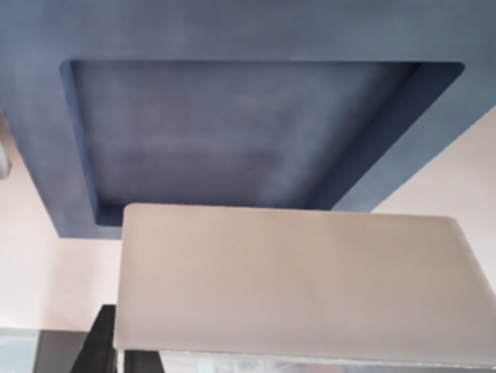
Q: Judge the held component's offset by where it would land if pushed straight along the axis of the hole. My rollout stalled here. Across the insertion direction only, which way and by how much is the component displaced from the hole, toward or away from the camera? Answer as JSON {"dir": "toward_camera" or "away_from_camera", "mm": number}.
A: {"dir": "away_from_camera", "mm": 30.5}
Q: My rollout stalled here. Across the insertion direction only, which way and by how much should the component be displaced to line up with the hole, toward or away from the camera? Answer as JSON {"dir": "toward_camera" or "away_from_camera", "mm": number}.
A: {"dir": "toward_camera", "mm": 30.5}
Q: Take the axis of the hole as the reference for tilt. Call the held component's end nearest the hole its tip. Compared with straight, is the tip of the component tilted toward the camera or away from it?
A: The tip is tilted 6° toward the camera.
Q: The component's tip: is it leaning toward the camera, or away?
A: toward
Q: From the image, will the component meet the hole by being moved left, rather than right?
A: Yes
